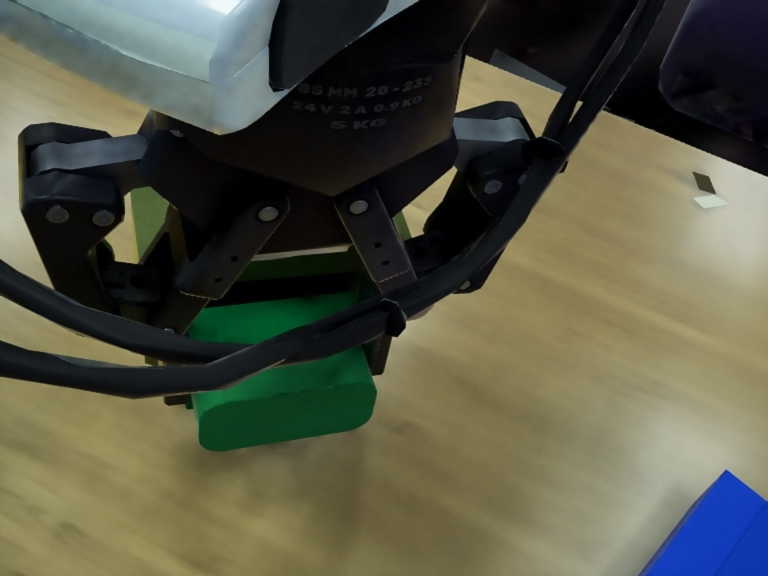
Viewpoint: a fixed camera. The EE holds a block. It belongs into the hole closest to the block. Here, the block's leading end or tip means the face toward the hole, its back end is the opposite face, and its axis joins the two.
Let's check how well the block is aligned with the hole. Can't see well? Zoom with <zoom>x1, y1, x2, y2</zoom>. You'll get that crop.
<zoom>40, 136, 480, 576</zoom>
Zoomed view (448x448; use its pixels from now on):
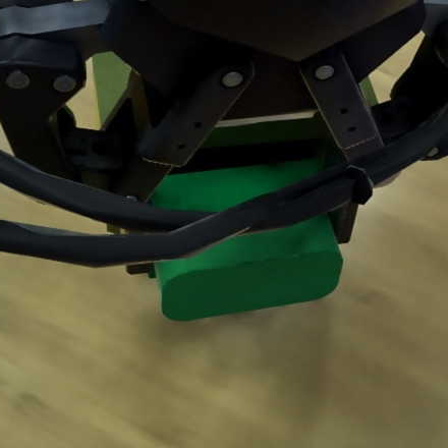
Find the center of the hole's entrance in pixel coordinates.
[241, 173]
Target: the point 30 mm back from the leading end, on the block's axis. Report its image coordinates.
[248, 264]
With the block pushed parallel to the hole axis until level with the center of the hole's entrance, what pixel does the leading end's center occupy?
[226, 178]
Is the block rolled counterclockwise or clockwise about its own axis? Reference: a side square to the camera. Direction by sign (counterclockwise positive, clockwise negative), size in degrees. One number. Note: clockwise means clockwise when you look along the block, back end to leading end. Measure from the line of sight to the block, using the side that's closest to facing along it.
-12
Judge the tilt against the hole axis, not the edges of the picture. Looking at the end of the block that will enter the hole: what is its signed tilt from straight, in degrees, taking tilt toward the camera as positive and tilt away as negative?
-4°
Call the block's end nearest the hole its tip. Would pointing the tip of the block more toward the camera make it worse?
No
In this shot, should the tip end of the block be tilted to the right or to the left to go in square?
It should be tilted to the right.
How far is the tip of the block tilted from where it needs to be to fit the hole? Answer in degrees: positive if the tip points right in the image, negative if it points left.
-2°
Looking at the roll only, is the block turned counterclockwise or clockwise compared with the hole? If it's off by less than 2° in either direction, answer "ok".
ok
